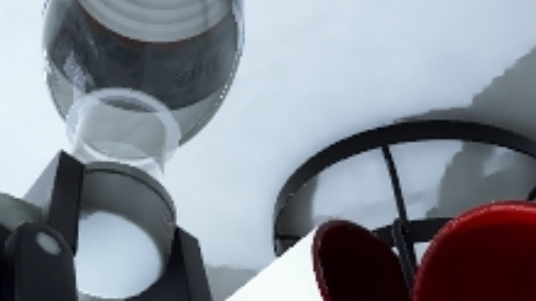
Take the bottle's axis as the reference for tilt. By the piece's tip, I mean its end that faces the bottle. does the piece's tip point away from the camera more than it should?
yes
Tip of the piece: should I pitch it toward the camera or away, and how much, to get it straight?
Toward, 7°
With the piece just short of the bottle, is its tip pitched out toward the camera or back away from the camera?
Back away from the camera
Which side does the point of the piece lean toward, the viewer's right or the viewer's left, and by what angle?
The viewer's right, 4°
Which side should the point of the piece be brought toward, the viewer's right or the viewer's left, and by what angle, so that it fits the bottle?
The viewer's left, 4°
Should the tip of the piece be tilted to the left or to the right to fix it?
The tip should be tilted to the left.
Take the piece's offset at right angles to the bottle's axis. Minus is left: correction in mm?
-1.6 mm
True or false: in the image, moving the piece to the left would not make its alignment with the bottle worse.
True
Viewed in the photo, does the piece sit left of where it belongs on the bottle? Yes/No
No
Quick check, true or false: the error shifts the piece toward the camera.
True
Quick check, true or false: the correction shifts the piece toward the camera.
False
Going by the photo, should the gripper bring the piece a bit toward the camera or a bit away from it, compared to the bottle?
A bit away from the camera, 4.1 mm.
